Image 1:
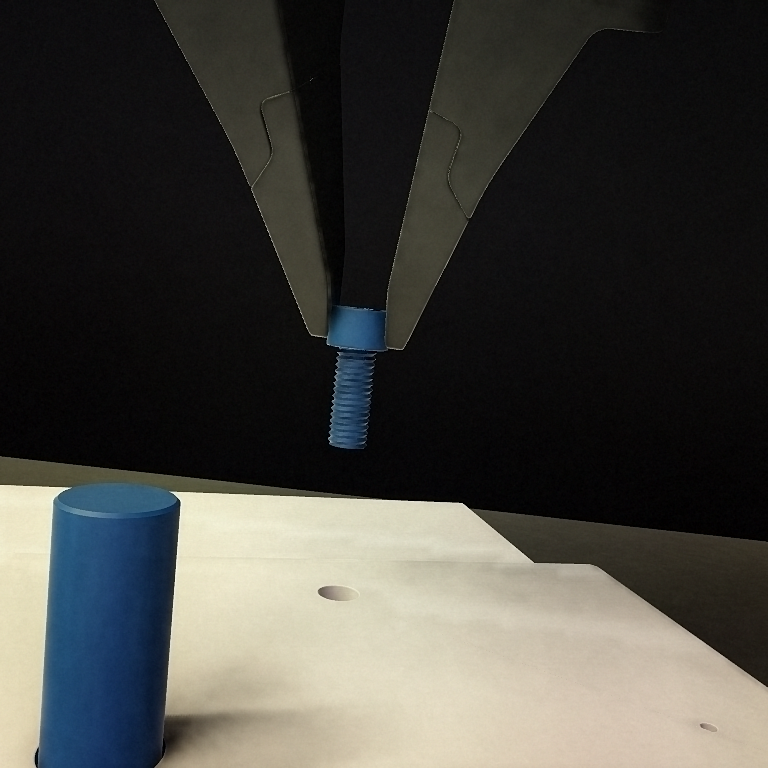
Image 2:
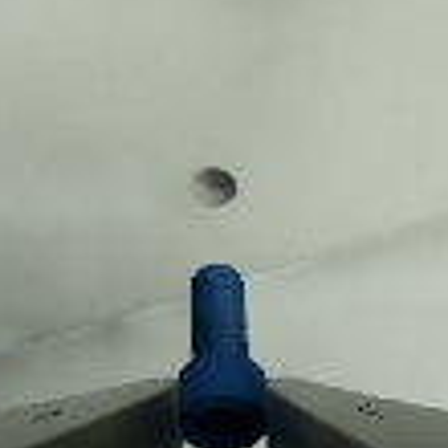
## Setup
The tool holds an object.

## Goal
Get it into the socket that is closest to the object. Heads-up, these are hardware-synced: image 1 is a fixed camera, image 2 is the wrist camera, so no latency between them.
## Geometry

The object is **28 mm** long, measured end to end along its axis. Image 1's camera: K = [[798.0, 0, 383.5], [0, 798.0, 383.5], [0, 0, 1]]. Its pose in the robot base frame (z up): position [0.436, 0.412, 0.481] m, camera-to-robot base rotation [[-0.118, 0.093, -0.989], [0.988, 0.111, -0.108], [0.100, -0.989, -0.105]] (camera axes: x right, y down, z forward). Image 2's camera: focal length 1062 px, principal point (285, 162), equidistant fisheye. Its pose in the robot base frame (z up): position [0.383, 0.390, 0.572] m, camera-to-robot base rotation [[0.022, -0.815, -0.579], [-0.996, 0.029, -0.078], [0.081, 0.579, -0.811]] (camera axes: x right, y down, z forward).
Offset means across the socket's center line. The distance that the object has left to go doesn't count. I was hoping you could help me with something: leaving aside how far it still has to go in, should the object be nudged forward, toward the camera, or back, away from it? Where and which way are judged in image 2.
back
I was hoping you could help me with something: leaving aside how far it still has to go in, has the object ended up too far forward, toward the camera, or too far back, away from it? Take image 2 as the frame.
forward
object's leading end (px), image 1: (347, 444)
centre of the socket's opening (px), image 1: (338, 592)
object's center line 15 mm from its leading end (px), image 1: (354, 373)
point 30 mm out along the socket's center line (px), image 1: (351, 460)
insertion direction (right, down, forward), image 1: [-0.10, 0.99, 0.10]
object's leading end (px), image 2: (217, 283)
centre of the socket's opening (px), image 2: (211, 188)
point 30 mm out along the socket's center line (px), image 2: (216, 300)
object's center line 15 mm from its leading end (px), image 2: (220, 354)
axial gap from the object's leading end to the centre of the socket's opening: 35 mm
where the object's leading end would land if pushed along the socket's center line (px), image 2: (211, 153)
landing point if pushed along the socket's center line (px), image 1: (331, 605)
